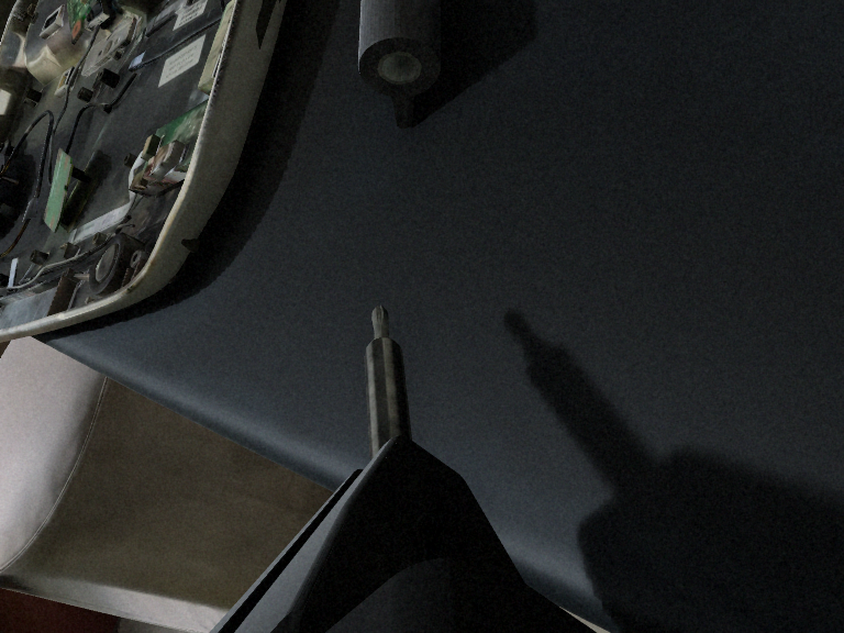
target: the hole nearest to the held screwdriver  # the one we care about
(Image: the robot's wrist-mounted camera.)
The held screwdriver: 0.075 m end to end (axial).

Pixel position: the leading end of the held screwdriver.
(379, 307)
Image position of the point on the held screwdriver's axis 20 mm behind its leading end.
(384, 370)
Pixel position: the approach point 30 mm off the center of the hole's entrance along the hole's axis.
(397, 169)
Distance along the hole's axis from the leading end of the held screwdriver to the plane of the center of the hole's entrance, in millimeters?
65.1 mm
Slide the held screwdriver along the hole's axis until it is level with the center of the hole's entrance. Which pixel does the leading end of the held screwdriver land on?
(386, 67)
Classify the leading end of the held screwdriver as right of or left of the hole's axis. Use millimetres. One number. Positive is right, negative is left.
-3.1
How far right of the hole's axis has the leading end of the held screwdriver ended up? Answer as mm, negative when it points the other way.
-3.1
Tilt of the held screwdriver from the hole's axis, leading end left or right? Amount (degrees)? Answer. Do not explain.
3.8° left
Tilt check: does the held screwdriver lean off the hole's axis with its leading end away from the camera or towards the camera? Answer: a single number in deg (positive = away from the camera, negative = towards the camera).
23.8
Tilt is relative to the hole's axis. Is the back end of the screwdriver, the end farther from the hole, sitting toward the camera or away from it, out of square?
Toward the camera
